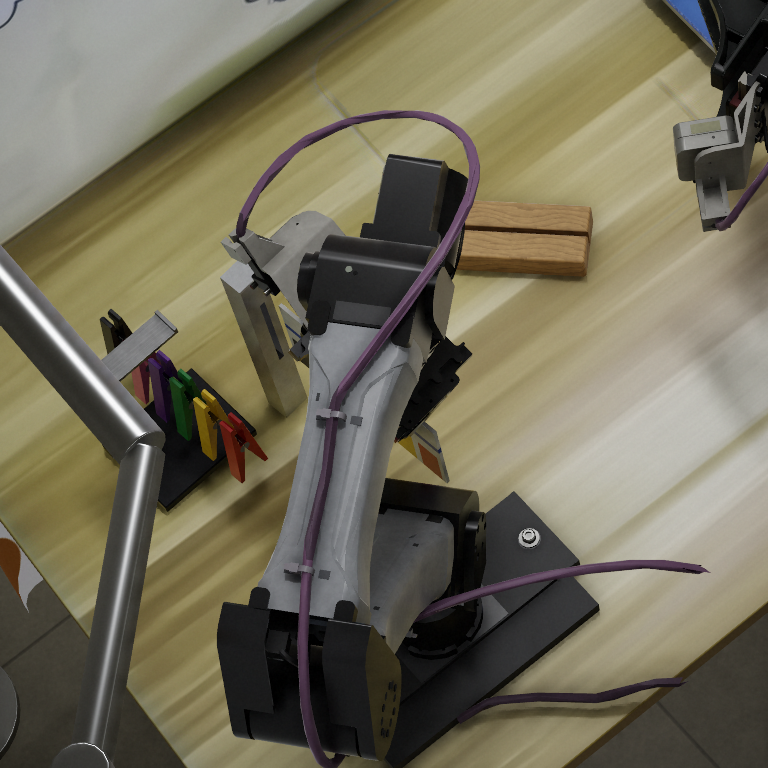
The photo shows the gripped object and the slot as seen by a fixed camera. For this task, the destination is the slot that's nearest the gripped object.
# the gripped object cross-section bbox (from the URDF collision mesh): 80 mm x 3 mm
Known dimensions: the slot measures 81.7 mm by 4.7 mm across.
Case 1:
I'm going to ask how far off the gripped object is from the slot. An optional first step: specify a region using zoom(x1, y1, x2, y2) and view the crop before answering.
zoom(190, 250, 500, 560)
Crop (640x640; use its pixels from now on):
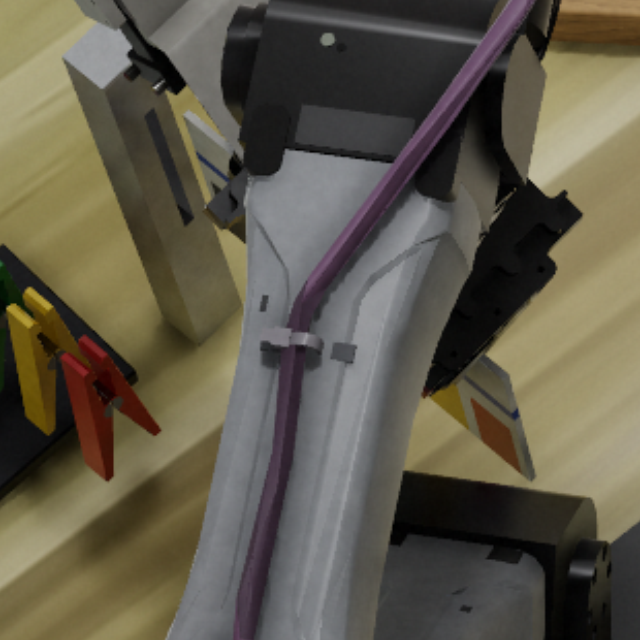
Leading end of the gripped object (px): (204, 166)
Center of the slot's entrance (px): (169, 168)
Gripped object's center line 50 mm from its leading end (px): (306, 251)
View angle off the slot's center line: 63.4°
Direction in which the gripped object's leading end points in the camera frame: [-0.71, -0.58, 0.40]
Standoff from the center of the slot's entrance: 15.9 mm
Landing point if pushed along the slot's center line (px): (172, 140)
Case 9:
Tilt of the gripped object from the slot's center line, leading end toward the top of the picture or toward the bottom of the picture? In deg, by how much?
Up, 0.4°
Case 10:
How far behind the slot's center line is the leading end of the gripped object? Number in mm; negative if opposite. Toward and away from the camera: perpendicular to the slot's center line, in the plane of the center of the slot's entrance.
-11.8
